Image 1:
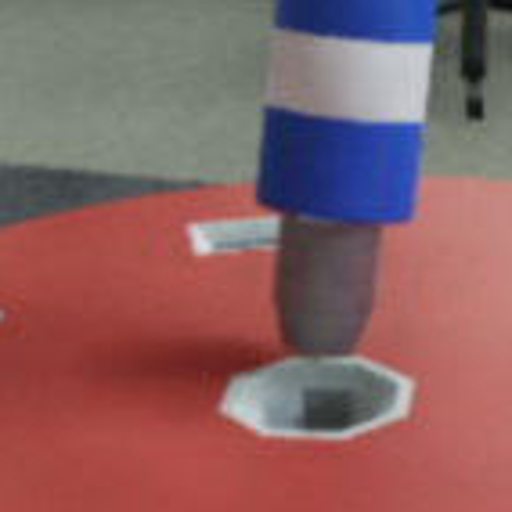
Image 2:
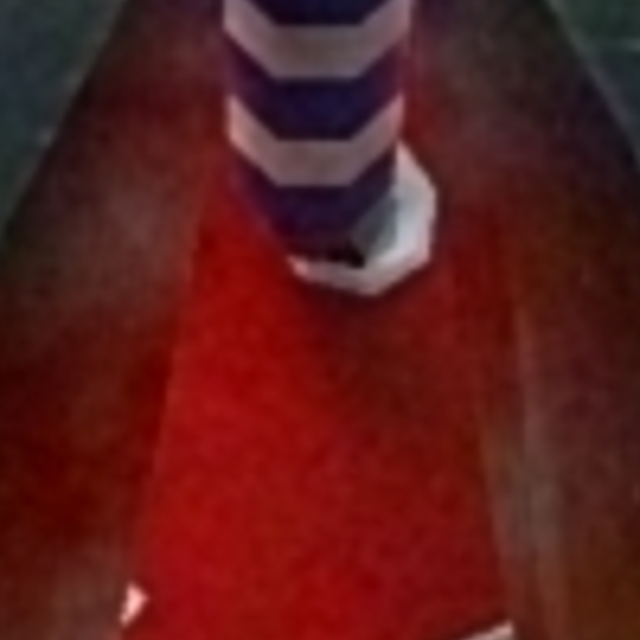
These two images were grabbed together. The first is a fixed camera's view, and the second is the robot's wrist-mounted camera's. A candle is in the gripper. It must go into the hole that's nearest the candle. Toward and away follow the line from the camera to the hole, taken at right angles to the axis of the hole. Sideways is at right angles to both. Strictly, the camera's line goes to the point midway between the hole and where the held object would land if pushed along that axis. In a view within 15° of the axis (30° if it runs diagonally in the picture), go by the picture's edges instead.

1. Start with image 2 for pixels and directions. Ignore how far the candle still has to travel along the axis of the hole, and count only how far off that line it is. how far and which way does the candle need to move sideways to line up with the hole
1.7 mm right
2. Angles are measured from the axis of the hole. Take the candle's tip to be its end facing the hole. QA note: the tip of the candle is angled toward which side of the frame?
Right
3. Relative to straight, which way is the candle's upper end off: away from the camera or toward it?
Its upper end is off toward the camera.
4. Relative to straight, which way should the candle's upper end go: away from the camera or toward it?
Its upper end should go away from the camera.
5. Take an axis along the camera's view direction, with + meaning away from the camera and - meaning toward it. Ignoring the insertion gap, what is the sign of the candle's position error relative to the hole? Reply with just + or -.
-
